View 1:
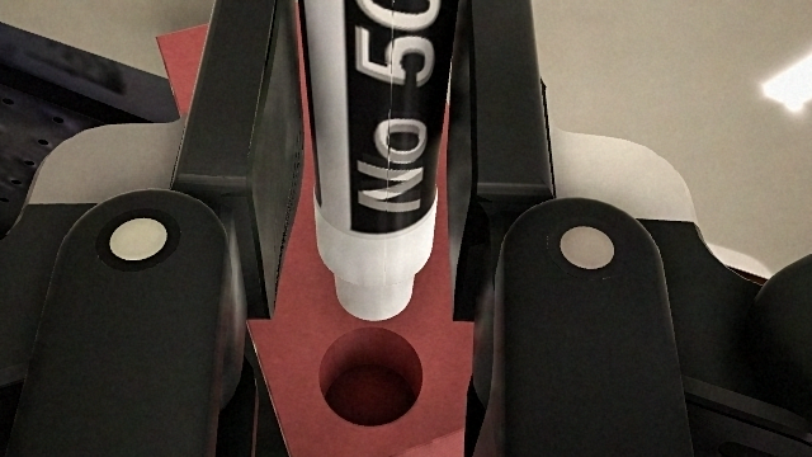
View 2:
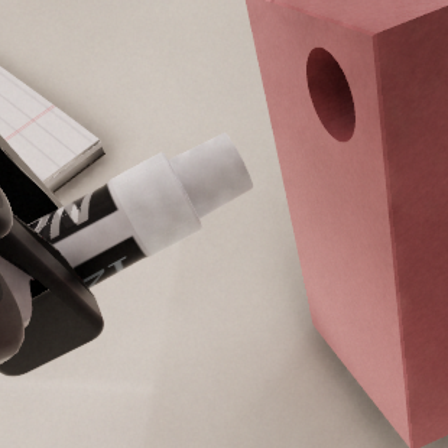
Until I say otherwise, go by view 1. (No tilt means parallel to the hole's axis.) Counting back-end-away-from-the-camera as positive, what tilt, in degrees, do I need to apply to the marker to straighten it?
-9 degrees
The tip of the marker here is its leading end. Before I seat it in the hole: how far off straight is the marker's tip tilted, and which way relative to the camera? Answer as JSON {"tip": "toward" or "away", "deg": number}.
{"tip": "toward", "deg": 9}
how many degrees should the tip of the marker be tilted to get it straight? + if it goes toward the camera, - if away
-9°
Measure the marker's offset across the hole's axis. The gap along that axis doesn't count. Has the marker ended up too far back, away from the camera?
Yes
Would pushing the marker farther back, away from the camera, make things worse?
Yes
